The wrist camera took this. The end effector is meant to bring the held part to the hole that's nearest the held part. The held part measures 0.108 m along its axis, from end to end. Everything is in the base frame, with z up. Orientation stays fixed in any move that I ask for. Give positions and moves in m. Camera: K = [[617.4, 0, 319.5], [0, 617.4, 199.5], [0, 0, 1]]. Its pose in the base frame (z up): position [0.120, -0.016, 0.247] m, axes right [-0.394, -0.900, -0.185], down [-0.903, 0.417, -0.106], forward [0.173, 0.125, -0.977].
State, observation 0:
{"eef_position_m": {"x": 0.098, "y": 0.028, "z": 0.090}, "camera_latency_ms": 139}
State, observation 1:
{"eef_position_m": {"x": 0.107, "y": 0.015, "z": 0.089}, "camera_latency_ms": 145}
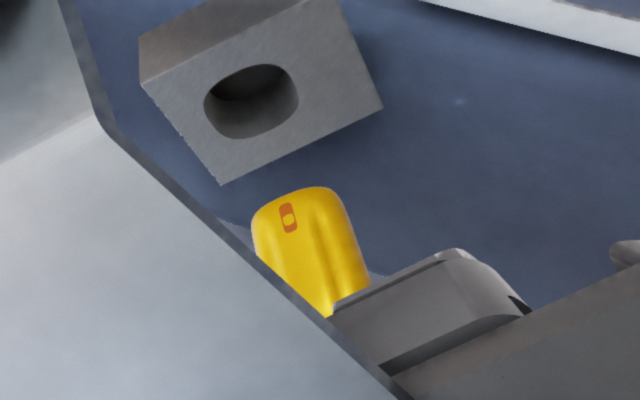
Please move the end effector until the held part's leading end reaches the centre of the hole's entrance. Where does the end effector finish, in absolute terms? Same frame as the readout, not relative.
{"x": 0.143, "y": 0.015, "z": 0.086}
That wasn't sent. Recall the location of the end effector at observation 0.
{"x": 0.098, "y": 0.028, "z": 0.090}
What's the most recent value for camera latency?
145 ms
